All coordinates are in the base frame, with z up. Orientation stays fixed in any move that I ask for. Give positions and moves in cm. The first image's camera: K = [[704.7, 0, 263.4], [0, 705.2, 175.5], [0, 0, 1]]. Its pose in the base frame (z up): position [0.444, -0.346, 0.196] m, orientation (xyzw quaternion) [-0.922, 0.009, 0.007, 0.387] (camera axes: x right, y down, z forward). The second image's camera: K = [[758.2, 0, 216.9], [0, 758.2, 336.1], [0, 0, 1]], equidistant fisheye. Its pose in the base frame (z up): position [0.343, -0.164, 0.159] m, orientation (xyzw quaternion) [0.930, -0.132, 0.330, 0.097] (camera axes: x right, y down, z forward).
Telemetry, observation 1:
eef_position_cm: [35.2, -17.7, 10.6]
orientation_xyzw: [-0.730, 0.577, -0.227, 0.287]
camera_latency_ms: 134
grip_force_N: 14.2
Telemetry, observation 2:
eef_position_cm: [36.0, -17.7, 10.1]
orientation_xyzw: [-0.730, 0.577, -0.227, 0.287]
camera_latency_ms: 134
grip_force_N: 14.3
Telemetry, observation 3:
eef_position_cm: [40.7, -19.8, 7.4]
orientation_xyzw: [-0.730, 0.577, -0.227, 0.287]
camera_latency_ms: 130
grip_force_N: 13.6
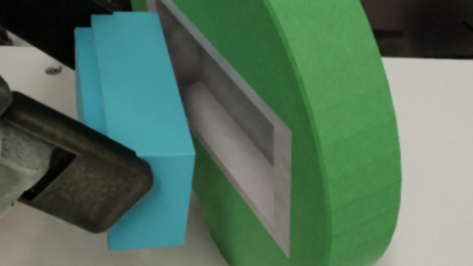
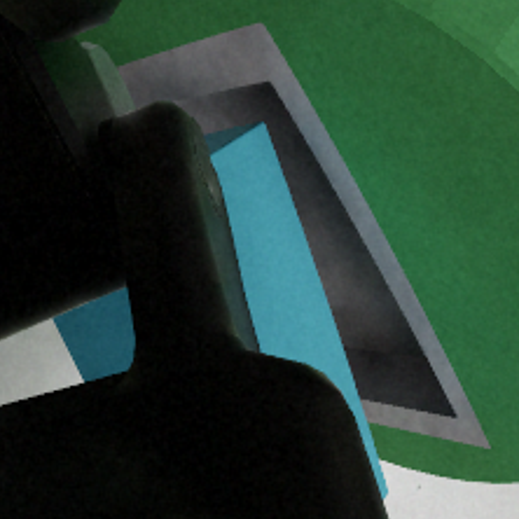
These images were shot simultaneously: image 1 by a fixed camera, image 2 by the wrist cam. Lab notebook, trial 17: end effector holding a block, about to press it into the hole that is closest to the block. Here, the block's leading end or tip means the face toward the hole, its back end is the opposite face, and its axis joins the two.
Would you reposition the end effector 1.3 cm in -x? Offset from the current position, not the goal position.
[-1.3, 0.0, 0.0]
